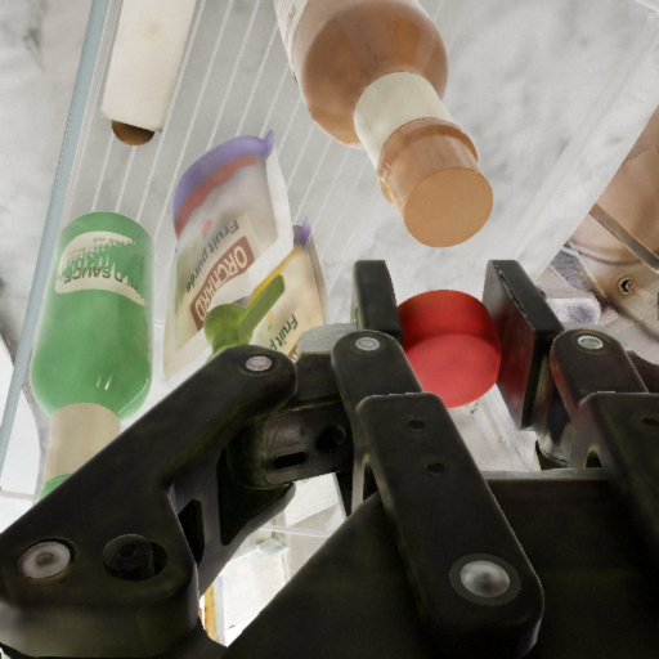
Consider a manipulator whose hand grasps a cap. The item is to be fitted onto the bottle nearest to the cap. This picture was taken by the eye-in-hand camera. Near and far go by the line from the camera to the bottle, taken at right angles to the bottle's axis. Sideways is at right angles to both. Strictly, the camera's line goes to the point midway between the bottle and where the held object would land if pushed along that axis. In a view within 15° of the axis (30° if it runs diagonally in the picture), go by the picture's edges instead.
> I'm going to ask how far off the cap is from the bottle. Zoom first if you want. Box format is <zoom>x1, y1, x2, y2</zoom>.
<zoom>280, 90, 590, 400</zoom>
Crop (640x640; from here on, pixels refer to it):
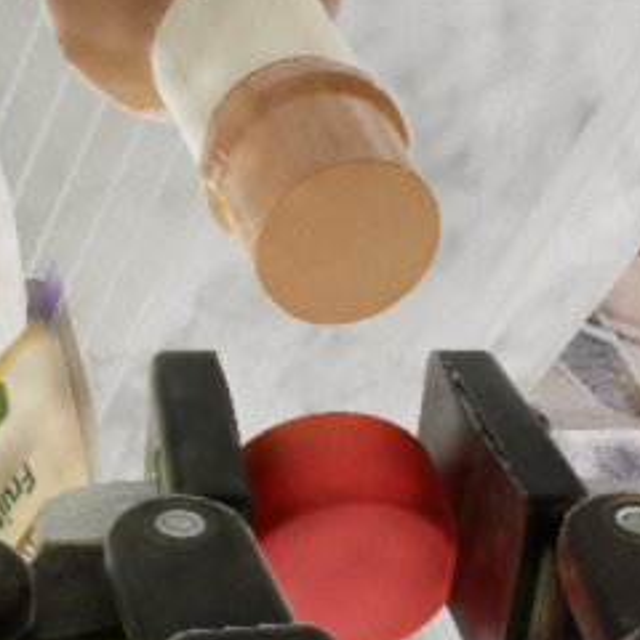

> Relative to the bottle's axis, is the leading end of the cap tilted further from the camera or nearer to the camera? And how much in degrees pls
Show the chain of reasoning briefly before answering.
Leading end at (322, 500)
10 mm back along its center line: (334, 567)
If it were straight, that would be at (347, 562)
The difference has a component of 0.4 px further from the camera
At about 6.87 px/mm, that's 0.4 / 6.87 = 0.1 mm
Its back end leans asin(0.1 / 10) = 1° that way, so its leading end points nearer to the camera
Answer: Nearer, 1°

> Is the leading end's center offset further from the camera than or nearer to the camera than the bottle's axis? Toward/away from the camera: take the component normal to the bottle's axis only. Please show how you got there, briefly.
Leading end at (322, 500), bottle at (348, 246)
Gap along the axis ≈ 30.7 mm
Pushed straight on, it lands at (258, 338)
Its miss has a component of 46.7 px further from the camera
Scale that way ≈ 6.75 px/mm
Offset = 46.7 / 6.75 = 6.9 mm
Answer: Further

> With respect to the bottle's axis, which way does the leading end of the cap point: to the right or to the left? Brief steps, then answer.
Leading end at (322, 500)
10 mm back along its center line: (334, 567)
If it were straight, that would be at (347, 562)
The difference has a component of 13.4 px to the left
At about 9.86 px/mm, that's 13.4 / 9.86 = 1.4 mm
Its back end leans asin(1.4 / 10) = 8° that way, so its leading end points to the right
Answer: Right

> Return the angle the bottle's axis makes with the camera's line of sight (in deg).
35°

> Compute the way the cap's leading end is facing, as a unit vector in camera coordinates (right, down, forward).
[-0.03, -0.69, 0.72]
